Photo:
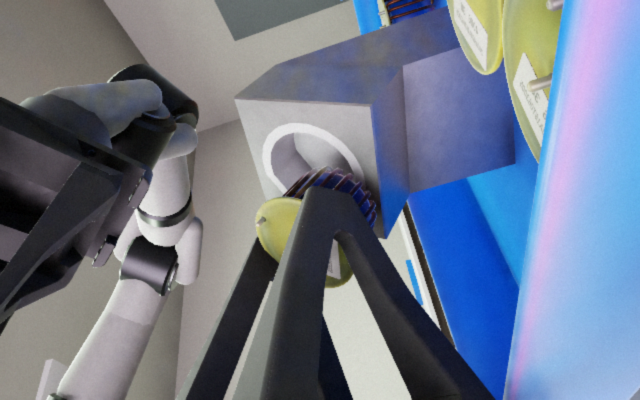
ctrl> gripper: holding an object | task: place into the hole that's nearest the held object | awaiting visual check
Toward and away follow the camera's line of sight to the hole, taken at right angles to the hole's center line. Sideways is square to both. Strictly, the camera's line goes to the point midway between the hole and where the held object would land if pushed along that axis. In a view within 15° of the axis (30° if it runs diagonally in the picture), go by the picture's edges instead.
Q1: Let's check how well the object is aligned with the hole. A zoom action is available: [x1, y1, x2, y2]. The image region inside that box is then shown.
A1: [230, 80, 500, 350]
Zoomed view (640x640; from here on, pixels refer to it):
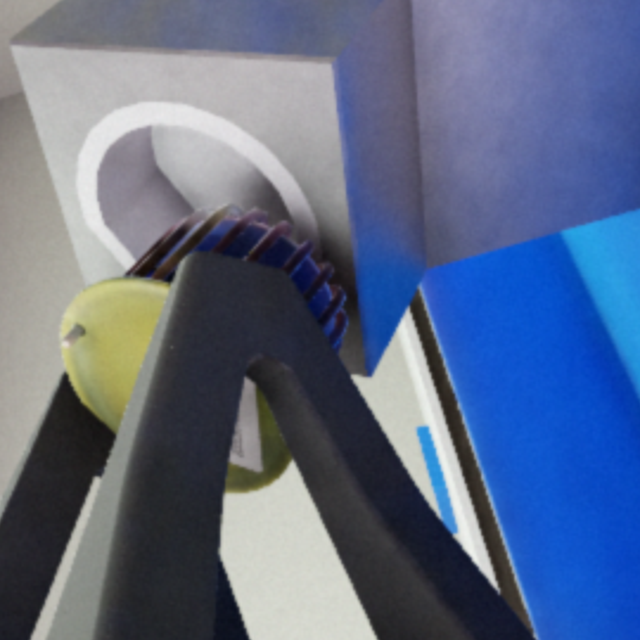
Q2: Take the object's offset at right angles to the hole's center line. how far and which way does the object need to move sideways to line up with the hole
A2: 13.4 mm left
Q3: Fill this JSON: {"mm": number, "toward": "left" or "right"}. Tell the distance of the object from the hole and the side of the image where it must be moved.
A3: {"mm": 13.4, "toward": "left"}
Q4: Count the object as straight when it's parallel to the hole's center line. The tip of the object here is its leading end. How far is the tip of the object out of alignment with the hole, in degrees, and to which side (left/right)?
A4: 3 degrees, right
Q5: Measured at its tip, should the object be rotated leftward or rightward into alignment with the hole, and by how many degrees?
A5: Leftward, 3°
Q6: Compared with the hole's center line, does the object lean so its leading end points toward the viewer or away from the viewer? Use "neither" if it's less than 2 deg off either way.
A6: neither
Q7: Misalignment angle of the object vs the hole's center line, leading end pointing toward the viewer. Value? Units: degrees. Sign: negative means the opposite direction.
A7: -1
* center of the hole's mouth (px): (193,224)
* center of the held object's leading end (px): (261,282)
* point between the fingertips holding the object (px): (165,322)
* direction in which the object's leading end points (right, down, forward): [0.48, -0.56, 0.68]
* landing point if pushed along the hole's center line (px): (267,273)
